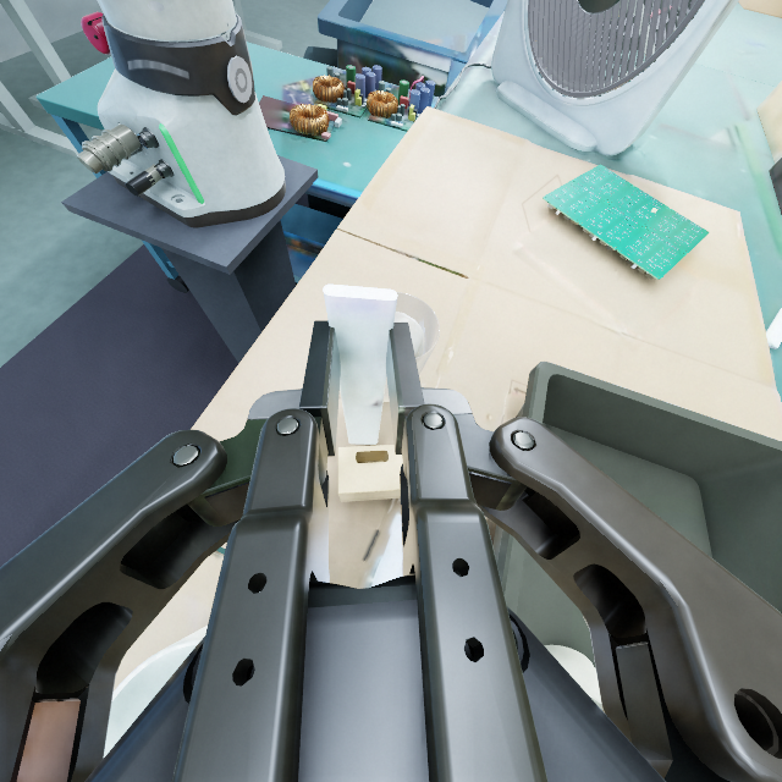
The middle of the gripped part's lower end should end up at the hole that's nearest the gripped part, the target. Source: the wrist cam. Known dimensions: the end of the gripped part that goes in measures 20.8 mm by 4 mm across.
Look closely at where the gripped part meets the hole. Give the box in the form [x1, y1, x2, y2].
[310, 360, 440, 490]
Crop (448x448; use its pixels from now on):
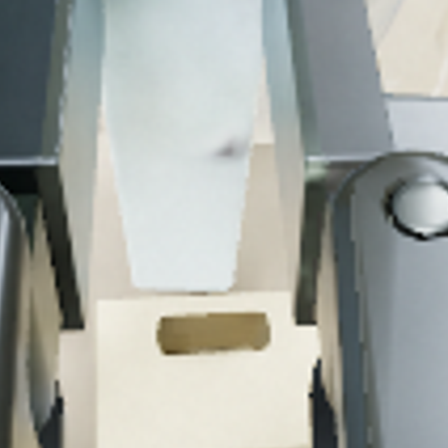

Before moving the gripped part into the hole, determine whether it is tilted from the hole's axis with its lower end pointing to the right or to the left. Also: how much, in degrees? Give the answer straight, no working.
right, 1 deg

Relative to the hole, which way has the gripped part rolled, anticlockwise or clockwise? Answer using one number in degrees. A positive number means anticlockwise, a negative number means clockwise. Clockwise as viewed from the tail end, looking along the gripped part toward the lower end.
-3

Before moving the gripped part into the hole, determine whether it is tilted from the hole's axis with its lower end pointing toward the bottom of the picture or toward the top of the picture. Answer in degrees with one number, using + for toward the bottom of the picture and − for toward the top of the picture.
-1

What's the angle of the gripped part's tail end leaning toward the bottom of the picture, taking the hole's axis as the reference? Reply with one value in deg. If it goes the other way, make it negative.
1

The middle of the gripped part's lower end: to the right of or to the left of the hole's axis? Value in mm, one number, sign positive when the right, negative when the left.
-7.8

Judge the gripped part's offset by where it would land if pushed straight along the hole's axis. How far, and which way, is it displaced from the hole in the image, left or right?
7.8 mm left

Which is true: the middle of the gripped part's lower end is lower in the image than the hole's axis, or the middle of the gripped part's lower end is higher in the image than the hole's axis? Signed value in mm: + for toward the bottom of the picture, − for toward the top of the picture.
-3.8

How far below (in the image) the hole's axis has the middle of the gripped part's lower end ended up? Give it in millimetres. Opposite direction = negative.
-3.8
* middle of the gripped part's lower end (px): (183, 280)
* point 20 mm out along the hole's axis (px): (218, 310)
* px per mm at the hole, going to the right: 4.4
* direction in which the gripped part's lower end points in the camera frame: [-0.09, 0.42, 0.90]
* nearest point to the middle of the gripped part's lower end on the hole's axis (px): (220, 299)
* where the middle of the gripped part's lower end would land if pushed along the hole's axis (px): (180, 315)
